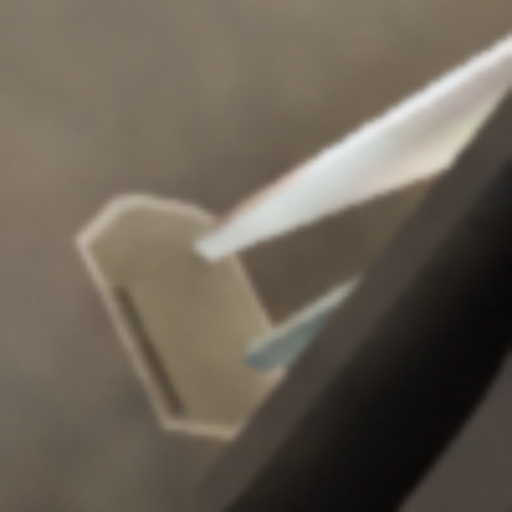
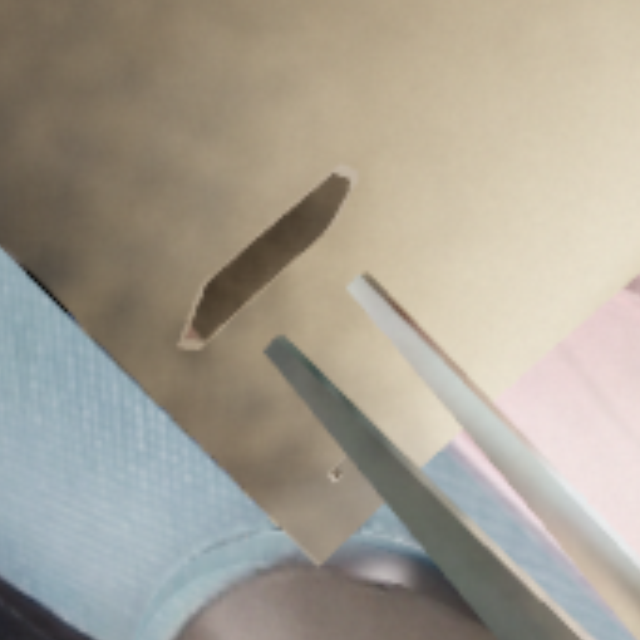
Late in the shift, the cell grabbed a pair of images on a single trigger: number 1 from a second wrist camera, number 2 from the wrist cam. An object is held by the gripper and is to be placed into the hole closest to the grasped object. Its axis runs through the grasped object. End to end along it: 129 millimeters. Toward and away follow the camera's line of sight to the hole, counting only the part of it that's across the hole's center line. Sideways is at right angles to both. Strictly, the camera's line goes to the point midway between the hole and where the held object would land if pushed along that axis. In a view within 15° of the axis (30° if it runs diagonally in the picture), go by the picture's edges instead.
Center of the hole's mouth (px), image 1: (191, 321)
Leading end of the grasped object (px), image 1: (230, 302)
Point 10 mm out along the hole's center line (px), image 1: (255, 283)
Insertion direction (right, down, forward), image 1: [-0.45, 0.33, 0.83]
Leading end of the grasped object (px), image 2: (313, 309)
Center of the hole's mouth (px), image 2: (266, 257)
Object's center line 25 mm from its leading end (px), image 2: (547, 564)
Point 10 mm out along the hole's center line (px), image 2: (358, 351)
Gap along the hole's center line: 5.3 mm
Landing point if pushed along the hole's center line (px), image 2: (265, 260)
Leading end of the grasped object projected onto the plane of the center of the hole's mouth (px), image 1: (197, 321)
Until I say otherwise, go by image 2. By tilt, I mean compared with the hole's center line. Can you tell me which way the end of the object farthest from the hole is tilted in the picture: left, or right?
Left
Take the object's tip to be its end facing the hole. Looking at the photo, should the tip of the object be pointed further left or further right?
It should be pointed further left.
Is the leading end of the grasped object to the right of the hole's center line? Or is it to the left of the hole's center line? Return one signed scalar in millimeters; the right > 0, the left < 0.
-0.2
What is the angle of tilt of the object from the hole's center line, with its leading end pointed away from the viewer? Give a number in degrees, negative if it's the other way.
+3.1
